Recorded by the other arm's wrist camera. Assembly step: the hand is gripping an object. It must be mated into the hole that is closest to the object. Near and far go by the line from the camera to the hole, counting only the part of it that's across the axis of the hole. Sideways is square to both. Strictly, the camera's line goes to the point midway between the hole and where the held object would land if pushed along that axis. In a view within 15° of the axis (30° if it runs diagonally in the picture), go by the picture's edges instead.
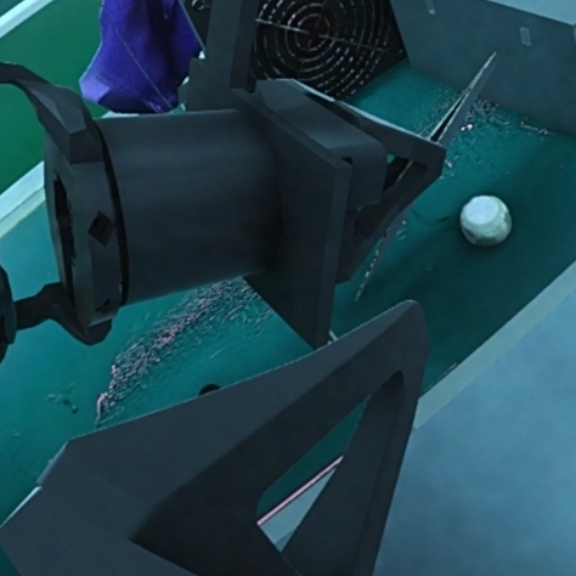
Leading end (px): [497, 55]
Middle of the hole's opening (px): [525, 36]
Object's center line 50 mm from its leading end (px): [441, 138]
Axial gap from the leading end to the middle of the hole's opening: 19.1 mm
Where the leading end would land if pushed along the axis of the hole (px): [519, 33]
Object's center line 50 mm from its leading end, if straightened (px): [431, 120]
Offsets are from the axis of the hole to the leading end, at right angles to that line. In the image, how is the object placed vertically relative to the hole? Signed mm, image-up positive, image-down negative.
+2.8 mm
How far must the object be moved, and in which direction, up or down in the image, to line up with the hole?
2.8 mm down
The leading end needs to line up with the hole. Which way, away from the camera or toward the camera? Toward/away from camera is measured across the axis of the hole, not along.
Toward
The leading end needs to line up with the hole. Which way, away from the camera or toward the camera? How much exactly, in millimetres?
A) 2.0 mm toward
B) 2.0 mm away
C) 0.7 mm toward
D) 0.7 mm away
A
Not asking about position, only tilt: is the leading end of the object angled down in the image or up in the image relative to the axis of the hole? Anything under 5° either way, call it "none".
Up
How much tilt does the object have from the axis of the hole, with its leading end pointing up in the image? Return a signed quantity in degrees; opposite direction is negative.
+11
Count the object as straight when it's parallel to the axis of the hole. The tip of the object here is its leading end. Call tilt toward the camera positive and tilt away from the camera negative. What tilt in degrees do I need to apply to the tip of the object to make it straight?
-13°
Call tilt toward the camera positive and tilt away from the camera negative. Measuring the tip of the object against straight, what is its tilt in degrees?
+13°
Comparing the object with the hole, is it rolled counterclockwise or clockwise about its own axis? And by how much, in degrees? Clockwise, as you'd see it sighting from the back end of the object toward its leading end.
Hard to tell from this view: somewhere between 14° clockwise and 23° counterclockwise. I'd look again from closer, or from another side.
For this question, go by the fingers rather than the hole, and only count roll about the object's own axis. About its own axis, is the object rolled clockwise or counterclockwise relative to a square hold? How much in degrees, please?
Hard to tell from this view: probably between 17° clockwise and 20° counterclockwise. I'd look again from closer, or from another side.
